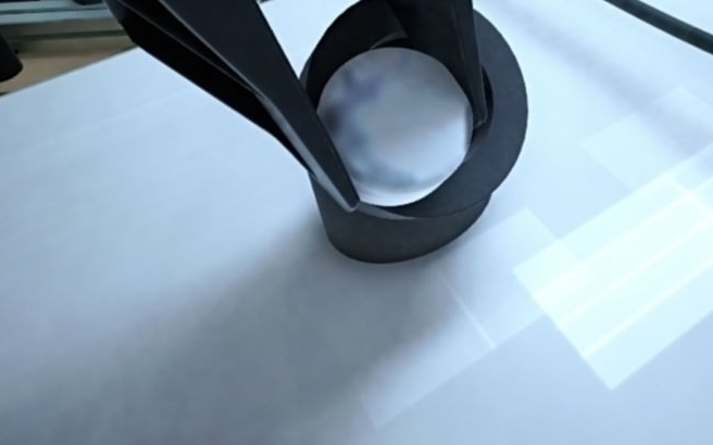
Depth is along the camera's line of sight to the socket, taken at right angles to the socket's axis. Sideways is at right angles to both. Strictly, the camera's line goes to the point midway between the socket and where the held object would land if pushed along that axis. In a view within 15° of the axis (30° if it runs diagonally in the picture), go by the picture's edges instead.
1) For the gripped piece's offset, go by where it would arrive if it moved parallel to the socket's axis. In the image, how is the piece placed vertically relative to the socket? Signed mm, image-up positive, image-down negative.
-4.0 mm

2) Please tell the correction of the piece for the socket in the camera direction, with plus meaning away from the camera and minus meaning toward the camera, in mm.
+19.4 mm

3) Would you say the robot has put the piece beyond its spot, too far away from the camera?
No

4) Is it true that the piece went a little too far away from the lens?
No

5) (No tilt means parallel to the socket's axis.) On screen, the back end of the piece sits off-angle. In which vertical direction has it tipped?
Up

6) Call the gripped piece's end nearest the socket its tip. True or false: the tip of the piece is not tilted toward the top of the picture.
True

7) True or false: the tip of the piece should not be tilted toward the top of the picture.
False
